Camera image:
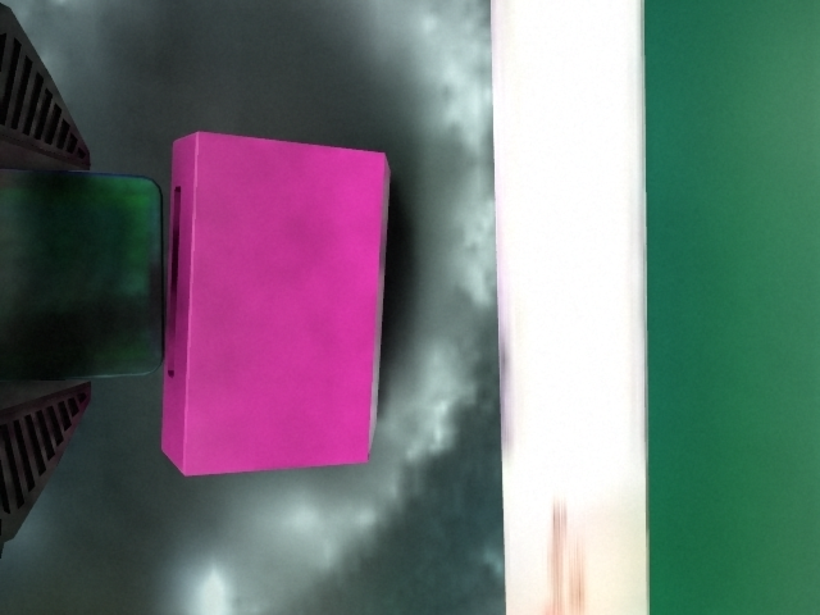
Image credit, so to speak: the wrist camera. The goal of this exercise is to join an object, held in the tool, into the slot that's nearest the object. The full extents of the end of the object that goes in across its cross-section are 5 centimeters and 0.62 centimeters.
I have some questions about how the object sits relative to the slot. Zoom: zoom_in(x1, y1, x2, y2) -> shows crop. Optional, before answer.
zoom_in(0, 50, 420, 470)
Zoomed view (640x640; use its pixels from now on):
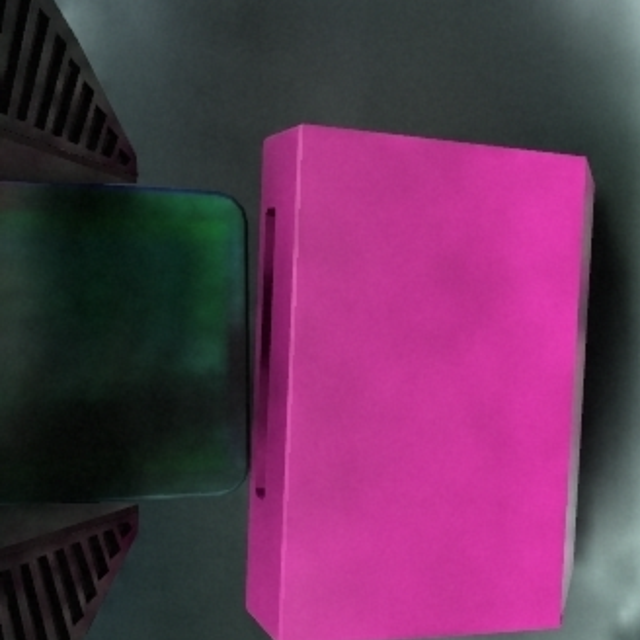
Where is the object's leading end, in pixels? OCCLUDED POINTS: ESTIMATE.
(245, 344)
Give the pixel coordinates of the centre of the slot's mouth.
(265, 354)
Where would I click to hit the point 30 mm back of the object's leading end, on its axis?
(50, 343)
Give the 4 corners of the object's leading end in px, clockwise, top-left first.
(240, 206), (248, 203), (250, 484), (242, 481)
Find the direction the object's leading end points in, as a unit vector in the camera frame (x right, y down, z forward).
[0.87, -0.01, 0.49]
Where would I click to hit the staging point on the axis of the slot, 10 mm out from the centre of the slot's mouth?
(206, 352)
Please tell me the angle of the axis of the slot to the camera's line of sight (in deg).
77°
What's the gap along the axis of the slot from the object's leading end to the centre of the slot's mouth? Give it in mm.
5 mm
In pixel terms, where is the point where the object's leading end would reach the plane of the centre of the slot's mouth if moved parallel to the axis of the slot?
(277, 345)
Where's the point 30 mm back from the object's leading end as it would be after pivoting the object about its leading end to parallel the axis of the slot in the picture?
(50, 337)
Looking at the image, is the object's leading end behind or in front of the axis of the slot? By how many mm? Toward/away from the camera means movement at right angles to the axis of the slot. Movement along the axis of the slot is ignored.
In front, 9 mm
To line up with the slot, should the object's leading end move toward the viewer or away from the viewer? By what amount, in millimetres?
Away, 9 mm
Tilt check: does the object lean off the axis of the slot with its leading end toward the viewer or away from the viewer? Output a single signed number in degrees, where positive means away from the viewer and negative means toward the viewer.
1
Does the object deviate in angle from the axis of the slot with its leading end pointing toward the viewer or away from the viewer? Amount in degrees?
Away, 1°
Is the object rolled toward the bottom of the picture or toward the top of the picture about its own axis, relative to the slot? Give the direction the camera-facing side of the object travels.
Up
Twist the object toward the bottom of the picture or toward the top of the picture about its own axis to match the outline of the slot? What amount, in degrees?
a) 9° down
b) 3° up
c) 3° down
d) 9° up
c
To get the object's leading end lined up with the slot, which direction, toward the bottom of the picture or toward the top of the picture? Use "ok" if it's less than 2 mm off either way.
ok
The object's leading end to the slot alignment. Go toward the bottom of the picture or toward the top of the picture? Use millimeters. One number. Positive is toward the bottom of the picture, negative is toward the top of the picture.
2
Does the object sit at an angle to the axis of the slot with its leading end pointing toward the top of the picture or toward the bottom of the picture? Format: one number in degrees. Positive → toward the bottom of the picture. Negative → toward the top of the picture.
-2
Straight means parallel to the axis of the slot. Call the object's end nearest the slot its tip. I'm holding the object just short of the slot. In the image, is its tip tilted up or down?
Up
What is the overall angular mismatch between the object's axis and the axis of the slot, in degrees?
2°
